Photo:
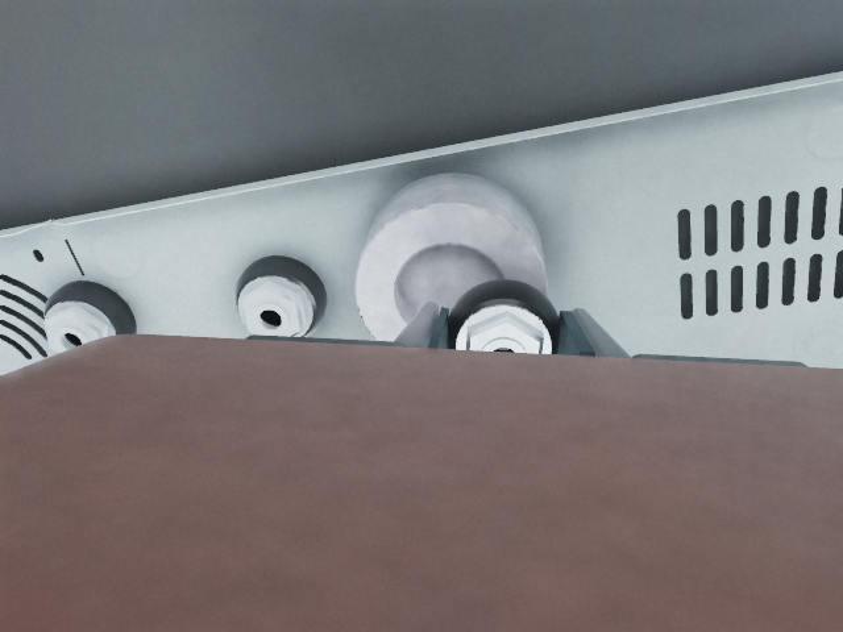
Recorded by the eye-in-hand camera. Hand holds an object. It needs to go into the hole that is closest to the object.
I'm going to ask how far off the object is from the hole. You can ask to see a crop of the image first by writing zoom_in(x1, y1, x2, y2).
zoom_in(290, 90, 690, 490)
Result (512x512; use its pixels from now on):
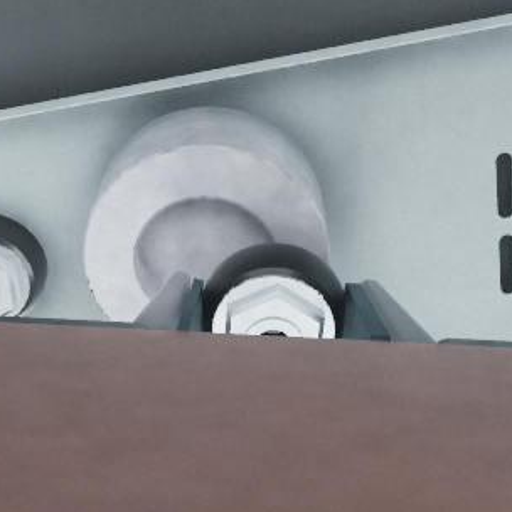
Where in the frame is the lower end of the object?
(272, 308)
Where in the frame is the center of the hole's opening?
(205, 262)
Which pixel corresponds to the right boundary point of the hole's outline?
(278, 264)
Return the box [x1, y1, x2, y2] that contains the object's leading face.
[200, 242, 346, 370]
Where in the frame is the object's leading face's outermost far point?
(270, 370)
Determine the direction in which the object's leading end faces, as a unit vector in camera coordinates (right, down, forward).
[0.10, -0.45, 0.89]
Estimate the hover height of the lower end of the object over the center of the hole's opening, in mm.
14.3 mm
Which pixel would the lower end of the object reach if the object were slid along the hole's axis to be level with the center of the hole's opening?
(271, 275)
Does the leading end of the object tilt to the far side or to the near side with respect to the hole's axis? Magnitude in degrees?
Far side, 3°
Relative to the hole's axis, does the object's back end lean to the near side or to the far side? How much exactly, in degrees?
Near side, 3°
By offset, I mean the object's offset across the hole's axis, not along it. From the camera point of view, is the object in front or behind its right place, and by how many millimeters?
Behind, 2.7 mm
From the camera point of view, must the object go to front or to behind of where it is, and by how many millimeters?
To front, 2.7 mm
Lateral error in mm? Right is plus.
14.6 mm
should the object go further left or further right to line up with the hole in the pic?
further left
